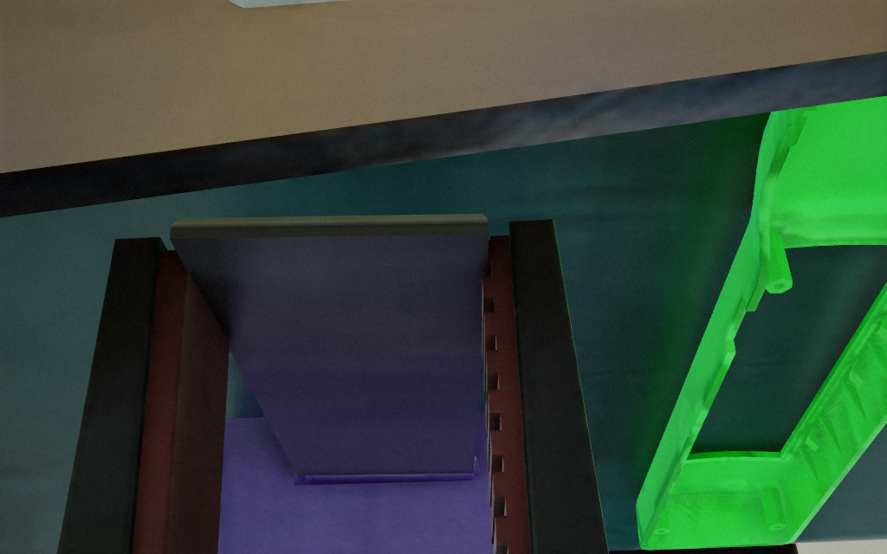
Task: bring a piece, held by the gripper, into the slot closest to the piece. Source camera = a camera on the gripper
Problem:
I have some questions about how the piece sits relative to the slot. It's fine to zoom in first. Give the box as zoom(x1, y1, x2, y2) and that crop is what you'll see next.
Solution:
zoom(150, 154, 550, 554)
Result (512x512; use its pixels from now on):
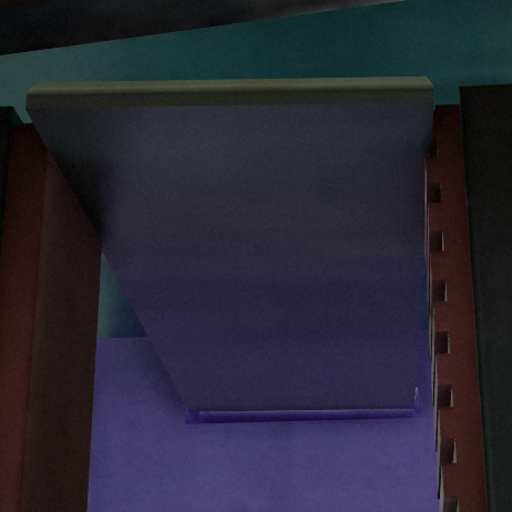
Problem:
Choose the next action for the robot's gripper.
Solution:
Tilt the piece's rear end 2.2 degrees toward the bottom of the picture, pivoting on its leading end. Then slide it straight in.
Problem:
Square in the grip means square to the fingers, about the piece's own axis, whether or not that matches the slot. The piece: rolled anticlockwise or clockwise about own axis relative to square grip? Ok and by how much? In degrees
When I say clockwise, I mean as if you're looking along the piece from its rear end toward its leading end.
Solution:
clockwise, 1.2 degrees
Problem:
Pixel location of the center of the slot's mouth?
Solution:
[304, 402]
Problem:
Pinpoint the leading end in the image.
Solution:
[301, 399]
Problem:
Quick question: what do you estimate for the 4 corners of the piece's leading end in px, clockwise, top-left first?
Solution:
[189, 391], [413, 387], [414, 408], [188, 411]
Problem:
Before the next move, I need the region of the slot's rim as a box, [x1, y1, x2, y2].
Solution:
[185, 382, 422, 424]
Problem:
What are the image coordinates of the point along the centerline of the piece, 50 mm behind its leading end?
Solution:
[273, 277]
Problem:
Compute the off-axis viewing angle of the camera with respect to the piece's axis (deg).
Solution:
15.0 degrees
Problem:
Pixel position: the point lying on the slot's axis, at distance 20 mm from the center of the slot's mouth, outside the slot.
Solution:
[298, 368]
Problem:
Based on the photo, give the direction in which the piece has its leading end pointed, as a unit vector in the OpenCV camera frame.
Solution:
[0.01, 0.42, 0.91]
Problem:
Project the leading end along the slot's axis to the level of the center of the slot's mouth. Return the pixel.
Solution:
[302, 404]
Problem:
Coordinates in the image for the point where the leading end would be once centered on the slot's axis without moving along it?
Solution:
[303, 398]
